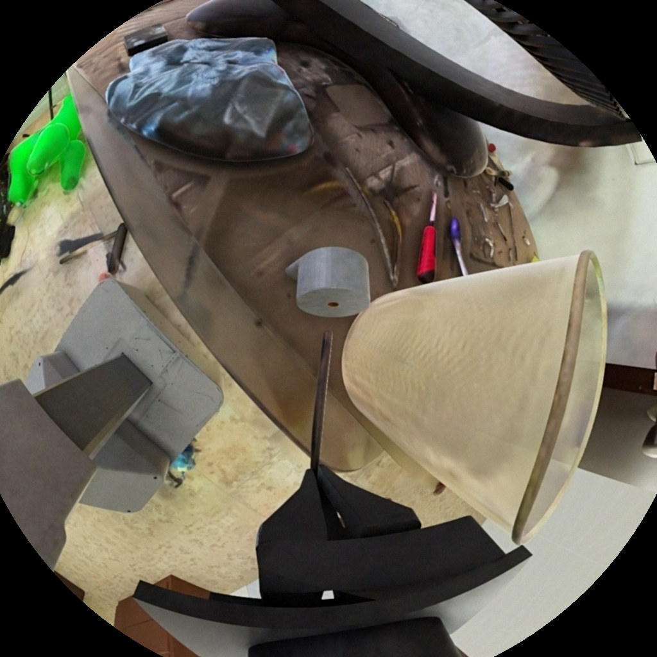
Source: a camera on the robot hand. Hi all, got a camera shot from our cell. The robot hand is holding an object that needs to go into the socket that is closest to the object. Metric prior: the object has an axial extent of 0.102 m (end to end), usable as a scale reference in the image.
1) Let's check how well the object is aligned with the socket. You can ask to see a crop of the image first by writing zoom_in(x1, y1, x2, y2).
zoom_in(270, 280, 400, 410)
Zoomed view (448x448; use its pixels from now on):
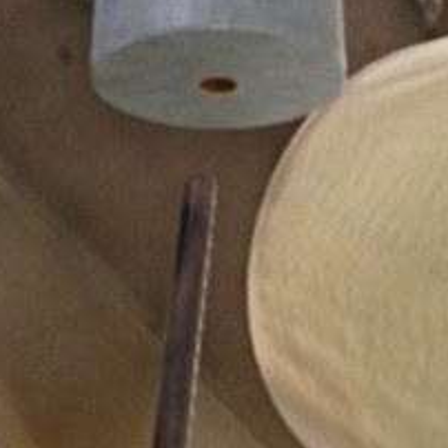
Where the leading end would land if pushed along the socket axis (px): [202, 81]
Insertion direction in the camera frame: [0.01, -0.95, 0.30]
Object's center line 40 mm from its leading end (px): [177, 425]
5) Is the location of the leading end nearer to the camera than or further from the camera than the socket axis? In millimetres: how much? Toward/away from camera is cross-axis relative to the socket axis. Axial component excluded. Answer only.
Nearer, 2 mm
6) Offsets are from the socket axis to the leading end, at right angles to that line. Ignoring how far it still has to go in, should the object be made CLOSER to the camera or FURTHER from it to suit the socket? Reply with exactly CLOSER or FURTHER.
FURTHER
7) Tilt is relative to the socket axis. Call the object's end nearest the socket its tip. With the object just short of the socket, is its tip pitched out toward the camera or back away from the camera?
Out toward the camera
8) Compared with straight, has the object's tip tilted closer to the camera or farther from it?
Closer to the camera.
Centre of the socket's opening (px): [217, 85]
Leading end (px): [201, 171]
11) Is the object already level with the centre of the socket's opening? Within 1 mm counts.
No
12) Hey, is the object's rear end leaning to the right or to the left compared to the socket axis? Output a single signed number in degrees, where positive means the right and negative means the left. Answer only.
-5
